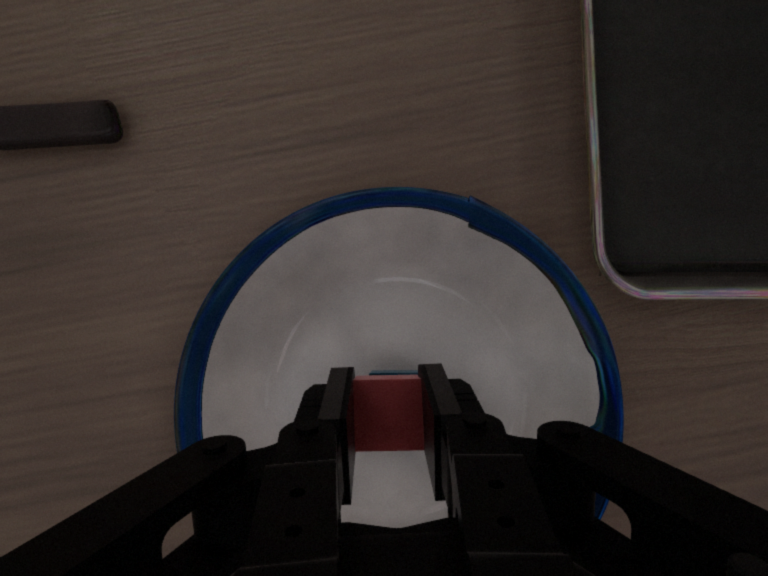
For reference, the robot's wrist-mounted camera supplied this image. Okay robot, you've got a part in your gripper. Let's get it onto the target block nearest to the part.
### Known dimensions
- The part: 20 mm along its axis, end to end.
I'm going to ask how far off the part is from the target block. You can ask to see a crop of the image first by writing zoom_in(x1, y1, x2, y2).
zoom_in(310, 340, 460, 490)
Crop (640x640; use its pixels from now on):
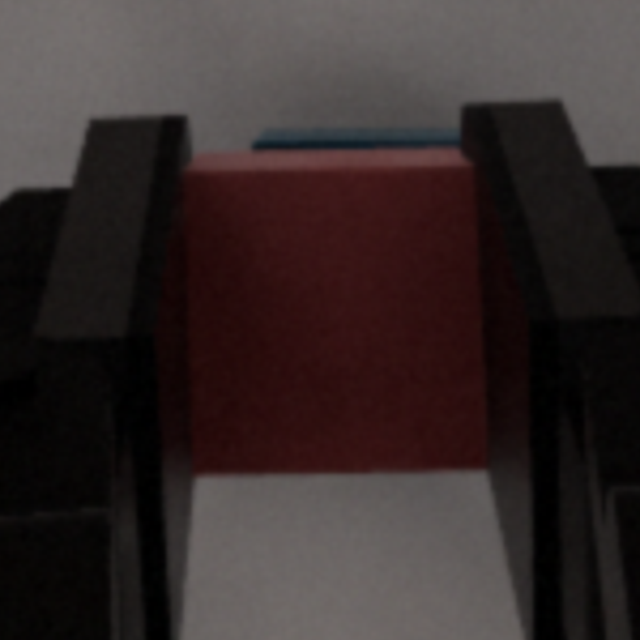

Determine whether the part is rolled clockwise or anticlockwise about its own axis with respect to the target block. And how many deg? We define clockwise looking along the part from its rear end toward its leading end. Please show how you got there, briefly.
Across its leading end, its midline runs from (196, 285) to (465, 280)
Matched to the target block, that would run from (196, 283) to (466, 282)
So it's rolled about 1° anticlockwise
Answer: Anticlockwise, 1 degree

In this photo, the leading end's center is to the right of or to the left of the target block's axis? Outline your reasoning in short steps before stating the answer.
Leading end at (331, 282), target block at (378, 269)
Gap along the axis ≈ 9.8 mm
Pushed straight on, it lands at (331, 268)
Its miss has a component of 46.2 px to the left
Scale that way ≈ 12.56 px/mm
Offset = 46.2 / 12.56 = 3.7 mm
Answer: Left

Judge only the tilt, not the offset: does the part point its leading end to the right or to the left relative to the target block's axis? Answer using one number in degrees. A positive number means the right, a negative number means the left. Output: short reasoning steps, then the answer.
Leading end at (331, 282)
20 mm back along its center line: (332, 319)
If it were straight, that would be at (328, 319)
The difference has a component of 3.8 px to the right
At about 15.12 px/mm, that's 3.8 / 15.12 = 0.3 mm
Its rear end leans asin(0.3 / 20) = 1° that way, so its leading end points to the left
Answer: -1
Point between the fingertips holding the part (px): (332, 280)
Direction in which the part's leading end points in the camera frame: [0.00, 0.11, 0.99]
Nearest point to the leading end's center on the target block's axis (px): (379, 283)
